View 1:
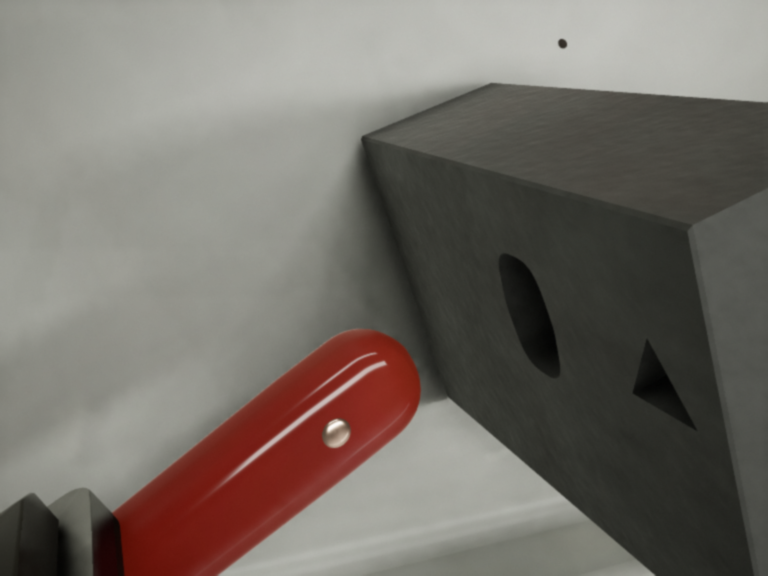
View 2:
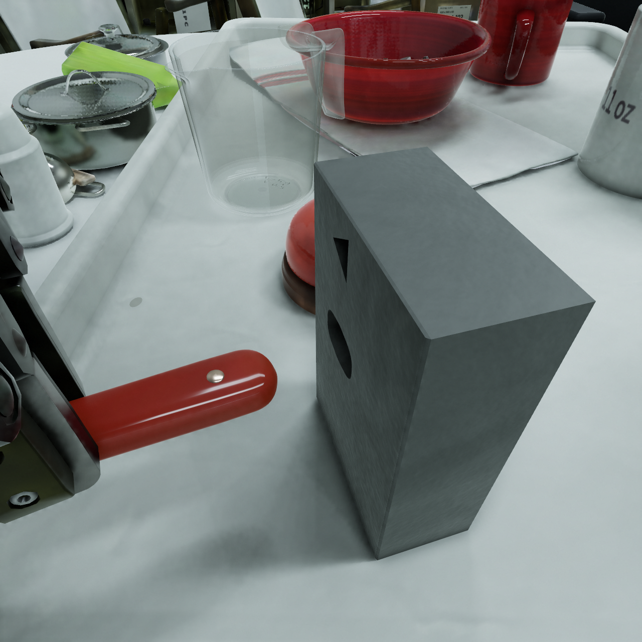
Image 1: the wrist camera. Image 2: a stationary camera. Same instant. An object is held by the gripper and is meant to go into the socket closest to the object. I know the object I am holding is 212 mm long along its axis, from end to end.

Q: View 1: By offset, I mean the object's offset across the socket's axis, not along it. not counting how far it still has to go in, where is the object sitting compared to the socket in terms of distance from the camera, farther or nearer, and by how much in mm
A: farther, 5.2 mm

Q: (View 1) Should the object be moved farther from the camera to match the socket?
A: No

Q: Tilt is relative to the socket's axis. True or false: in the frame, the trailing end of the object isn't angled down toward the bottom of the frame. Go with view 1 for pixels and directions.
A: False

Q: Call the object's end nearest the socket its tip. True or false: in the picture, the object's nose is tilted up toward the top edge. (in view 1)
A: True

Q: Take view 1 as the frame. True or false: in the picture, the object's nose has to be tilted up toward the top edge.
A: False

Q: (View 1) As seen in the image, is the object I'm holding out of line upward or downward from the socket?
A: upward

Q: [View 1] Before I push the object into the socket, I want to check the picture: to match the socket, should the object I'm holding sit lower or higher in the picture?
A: lower
